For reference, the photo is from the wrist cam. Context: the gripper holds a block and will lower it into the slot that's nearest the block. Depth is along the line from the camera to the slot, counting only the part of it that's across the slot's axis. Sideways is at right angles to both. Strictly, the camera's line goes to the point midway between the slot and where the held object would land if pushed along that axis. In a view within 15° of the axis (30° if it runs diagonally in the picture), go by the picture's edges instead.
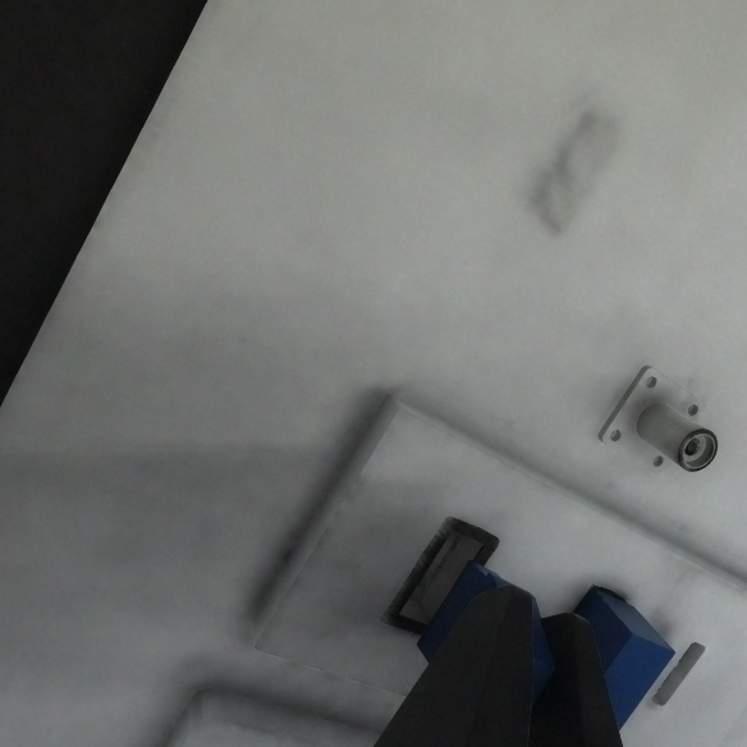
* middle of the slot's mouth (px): (441, 580)
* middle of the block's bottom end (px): (456, 608)
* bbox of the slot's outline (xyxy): [397, 529, 485, 628]
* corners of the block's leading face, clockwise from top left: (469, 559), (496, 573), (444, 656), (416, 644)
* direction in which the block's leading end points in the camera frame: [-0.39, -0.27, 0.88]
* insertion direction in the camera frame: [-0.33, -0.38, 0.87]
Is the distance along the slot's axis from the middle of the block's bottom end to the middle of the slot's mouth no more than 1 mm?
no
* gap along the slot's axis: 4.1 mm
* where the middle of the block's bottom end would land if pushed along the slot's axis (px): (450, 596)
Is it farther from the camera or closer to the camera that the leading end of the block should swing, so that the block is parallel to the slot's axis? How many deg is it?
4 deg closer
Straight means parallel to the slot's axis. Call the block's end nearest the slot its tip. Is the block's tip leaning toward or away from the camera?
It's leaning away from the camera.
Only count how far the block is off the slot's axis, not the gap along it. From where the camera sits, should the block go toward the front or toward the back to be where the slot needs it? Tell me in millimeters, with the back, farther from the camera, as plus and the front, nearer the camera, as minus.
-4.2 mm
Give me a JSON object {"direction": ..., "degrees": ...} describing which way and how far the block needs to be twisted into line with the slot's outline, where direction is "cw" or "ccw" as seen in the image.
{"direction": "ccw", "degrees": 3}
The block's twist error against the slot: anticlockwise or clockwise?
The twist error is clockwise.
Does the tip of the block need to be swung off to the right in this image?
Yes.
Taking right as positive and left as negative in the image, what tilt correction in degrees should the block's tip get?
6°
